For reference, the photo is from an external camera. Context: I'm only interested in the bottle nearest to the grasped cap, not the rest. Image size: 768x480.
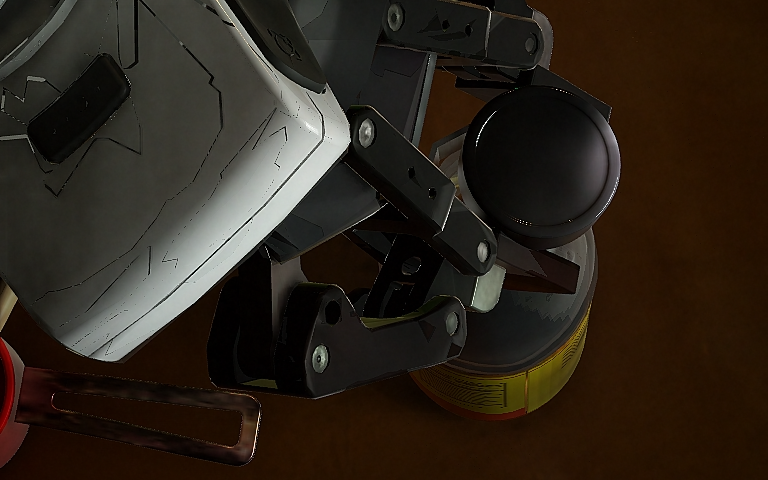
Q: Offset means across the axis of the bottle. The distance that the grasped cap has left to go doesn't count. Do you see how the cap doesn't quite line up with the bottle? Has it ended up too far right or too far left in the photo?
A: It's ended up too far right.

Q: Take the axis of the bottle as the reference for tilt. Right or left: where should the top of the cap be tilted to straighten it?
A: left

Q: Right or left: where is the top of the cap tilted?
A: right
